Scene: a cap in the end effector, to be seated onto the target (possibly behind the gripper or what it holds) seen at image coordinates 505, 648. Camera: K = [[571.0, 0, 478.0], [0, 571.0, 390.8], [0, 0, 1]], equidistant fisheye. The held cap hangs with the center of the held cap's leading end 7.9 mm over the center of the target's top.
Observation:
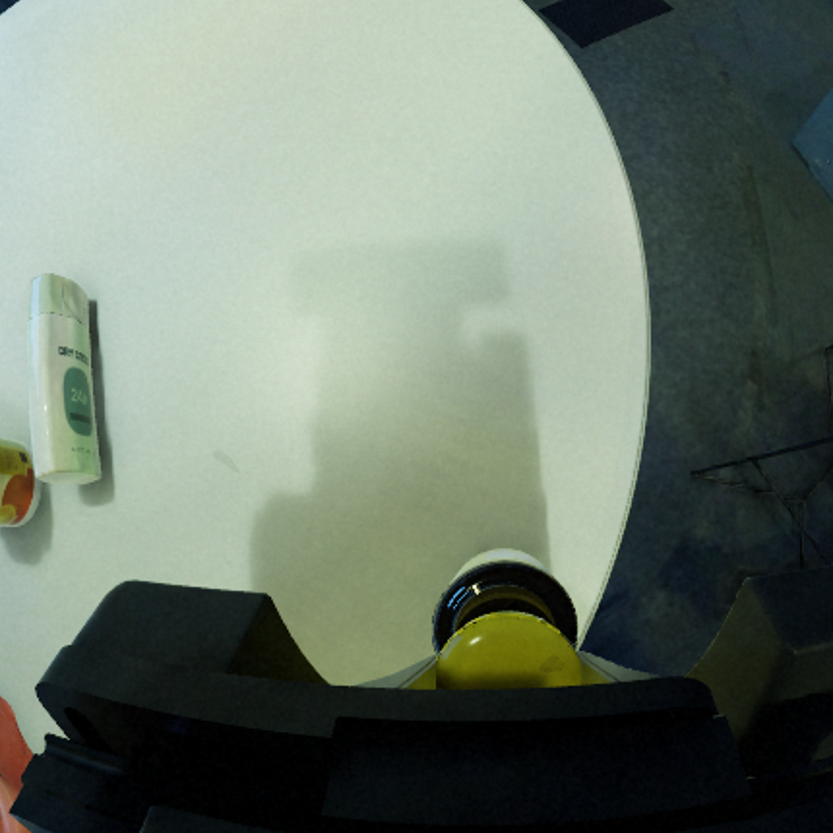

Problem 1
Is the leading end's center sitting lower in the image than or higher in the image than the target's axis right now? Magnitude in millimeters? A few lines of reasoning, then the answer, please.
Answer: Leading end at (508, 678), target at (505, 648)
Gap along the axis ≈ 7.9 mm
Pushed straight on, it lands at (507, 671)
Its miss has a component of 22.8 px toward the bottom of the picture
Scale that way ≈ 3.18 px/mm
Offset = 22.8 / 3.18 = 7.2 mm
=> 7.2 mm lower
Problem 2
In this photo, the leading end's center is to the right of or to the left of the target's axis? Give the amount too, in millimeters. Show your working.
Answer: Leading end at (508, 678), target at (505, 648)
Gap along the axis ≈ 7.9 mm
Pushed straight on, it lands at (507, 671)
Its miss has a component of 2.1 px right
Scale that way ≈ 3.4 px/mm
Offset = 2.1 / 3.4 = 0.6 mm
=> 0.6 mm right
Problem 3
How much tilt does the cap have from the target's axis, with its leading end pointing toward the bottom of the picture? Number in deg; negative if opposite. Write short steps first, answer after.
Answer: Leading end at (508, 678)
10 mm back along its center line: (508, 686)
If it were straight, that would be at (508, 688)
The difference has a component of 2.1 px toward the top of the picture
At about 3.46 px/mm, that's 2.1 / 3.46 = 0.6 mm
Its back end leans asin(0.6 / 10) = 3° that way, so its leading end points toward the bottom of the picture
=> +3
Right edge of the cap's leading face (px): (578, 677)
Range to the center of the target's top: 17.3 cm
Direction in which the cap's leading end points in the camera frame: [0.04, 0.28, 0.96]
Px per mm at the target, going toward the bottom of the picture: 3.2
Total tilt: 4 deg
